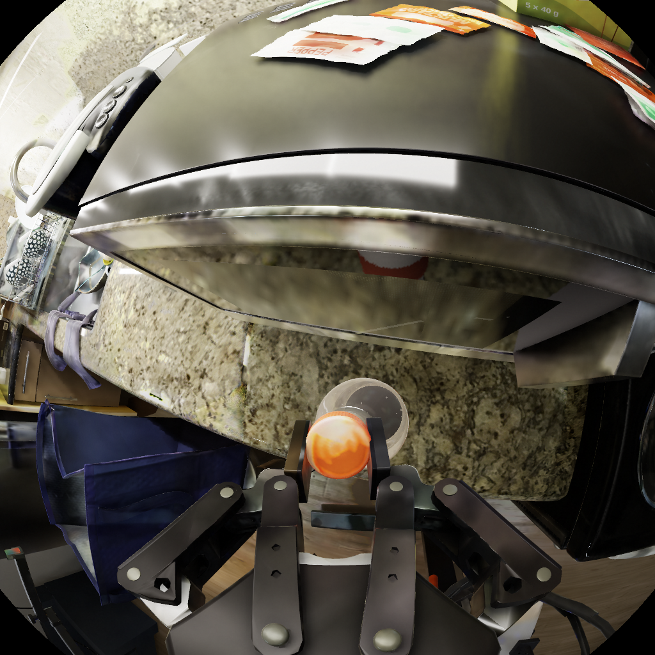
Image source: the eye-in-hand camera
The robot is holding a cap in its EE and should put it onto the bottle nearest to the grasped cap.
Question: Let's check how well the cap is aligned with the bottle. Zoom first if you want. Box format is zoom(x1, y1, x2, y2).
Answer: zoom(280, 370, 400, 490)
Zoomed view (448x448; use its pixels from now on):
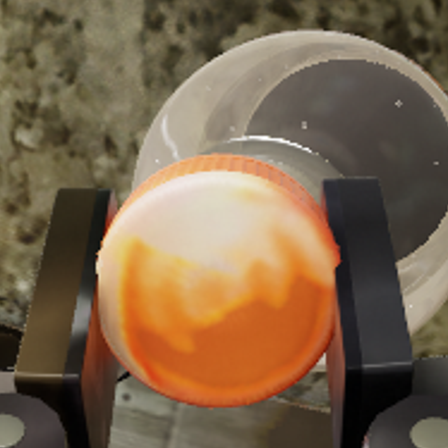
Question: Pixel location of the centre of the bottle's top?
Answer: (257, 241)
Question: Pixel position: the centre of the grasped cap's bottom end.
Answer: (220, 265)
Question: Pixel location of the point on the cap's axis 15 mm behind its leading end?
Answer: (219, 290)
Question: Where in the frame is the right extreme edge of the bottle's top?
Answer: (366, 242)
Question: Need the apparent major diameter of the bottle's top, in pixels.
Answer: 214 px
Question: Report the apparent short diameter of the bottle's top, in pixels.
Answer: 206 px
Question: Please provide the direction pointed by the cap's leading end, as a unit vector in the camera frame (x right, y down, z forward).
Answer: [0.05, 0.20, 0.98]
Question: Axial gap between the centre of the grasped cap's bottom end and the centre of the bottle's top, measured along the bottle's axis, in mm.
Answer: Unclear when looking along the axis: probably 14 to 32 mm. A look from the side would settle it.
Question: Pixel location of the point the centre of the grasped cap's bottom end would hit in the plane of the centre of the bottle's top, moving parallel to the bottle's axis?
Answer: (257, 236)
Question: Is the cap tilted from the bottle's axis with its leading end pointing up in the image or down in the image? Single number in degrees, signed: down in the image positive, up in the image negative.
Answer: -2
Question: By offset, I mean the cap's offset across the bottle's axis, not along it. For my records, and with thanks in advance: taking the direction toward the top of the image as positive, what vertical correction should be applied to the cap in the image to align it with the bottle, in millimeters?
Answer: -0.8 mm
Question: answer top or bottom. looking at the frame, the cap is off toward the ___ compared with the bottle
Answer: top
